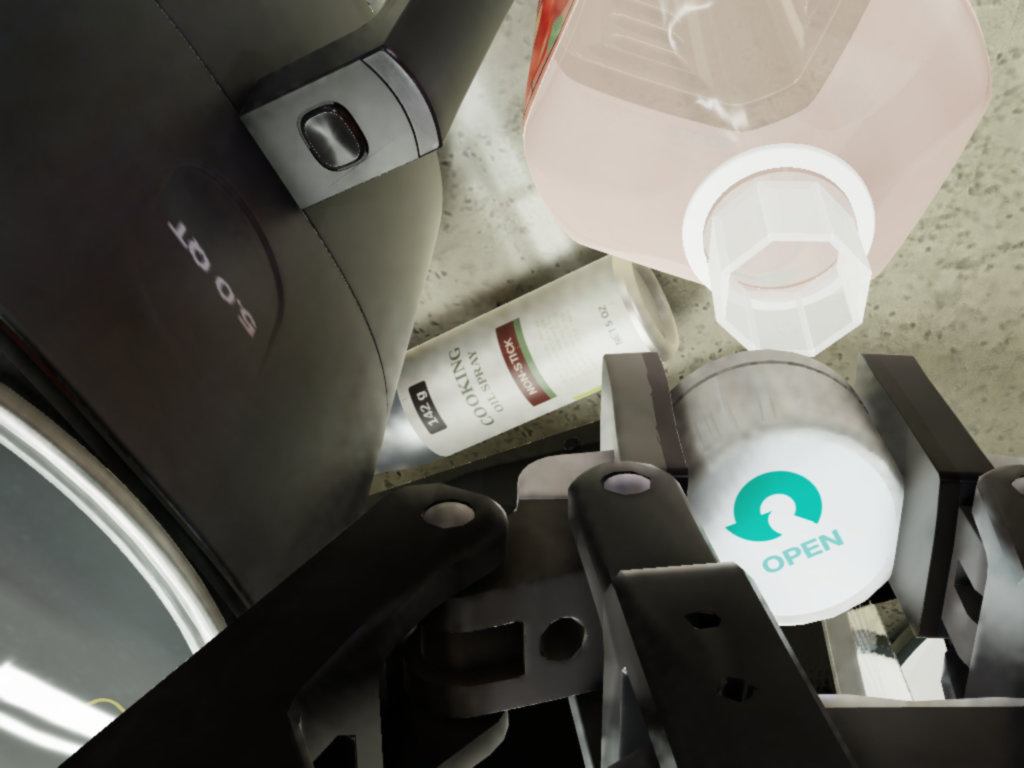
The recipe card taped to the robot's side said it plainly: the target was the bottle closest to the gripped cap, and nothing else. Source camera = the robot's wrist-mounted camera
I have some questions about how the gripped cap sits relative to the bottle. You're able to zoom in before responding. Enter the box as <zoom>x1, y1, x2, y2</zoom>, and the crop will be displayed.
<zoom>414, 158, 1024, 768</zoom>
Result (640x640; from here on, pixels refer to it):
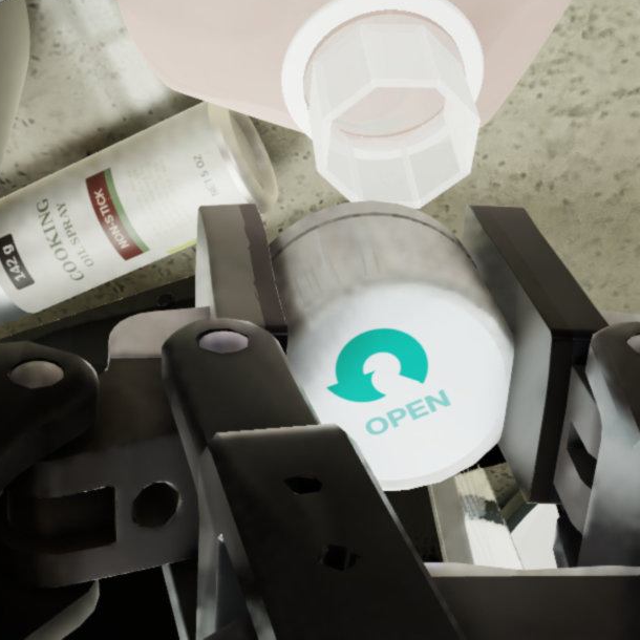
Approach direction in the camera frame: [0.05, -0.60, 0.80]

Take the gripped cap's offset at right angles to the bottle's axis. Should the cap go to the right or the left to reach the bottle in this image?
The right

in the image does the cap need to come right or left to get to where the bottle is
right
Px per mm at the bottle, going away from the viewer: 5.4
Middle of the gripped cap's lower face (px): (360, 308)
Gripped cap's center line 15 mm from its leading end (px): (379, 366)
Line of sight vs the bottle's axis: 34°

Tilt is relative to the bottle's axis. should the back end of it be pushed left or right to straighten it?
left
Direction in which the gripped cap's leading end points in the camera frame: [0.03, -0.42, 0.91]
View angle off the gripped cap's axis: 30°
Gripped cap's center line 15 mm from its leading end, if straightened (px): (374, 387)
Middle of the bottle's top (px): (397, 146)
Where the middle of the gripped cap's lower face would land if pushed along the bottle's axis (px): (335, 165)
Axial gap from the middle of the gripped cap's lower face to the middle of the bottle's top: 34.1 mm

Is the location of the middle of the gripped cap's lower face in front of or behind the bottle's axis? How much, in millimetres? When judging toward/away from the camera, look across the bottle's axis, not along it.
0.9 mm behind

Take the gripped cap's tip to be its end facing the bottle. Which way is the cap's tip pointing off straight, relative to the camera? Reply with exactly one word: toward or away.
away

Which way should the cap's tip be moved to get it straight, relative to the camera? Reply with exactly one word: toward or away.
toward
